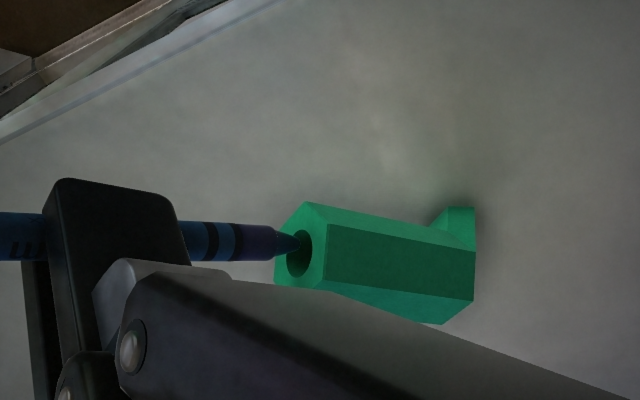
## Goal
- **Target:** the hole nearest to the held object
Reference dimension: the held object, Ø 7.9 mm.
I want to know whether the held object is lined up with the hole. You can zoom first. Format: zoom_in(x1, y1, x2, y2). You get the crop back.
zoom_in(180, 180, 330, 330)
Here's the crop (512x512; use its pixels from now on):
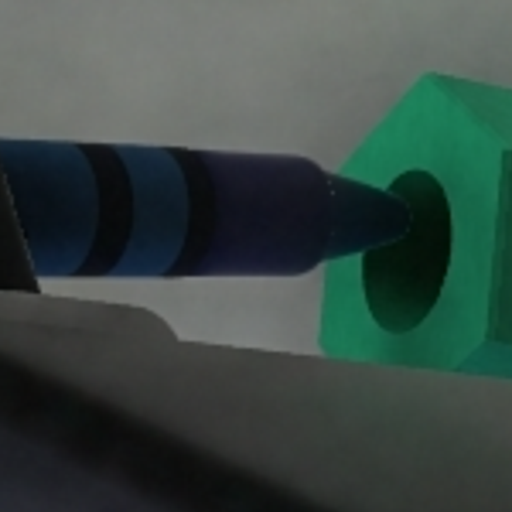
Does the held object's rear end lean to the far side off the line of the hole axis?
No
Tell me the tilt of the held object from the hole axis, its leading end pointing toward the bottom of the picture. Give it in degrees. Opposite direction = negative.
-6
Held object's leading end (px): (403, 218)
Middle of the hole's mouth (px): (406, 251)
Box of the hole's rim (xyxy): [362, 169, 452, 333]
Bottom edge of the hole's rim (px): (392, 333)
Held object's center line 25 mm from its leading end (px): (86, 210)
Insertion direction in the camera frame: [0.83, 0.18, 0.53]
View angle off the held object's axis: 48 degrees
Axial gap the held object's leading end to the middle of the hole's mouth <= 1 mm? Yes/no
Yes
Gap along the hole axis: 1 mm
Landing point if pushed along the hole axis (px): (412, 219)
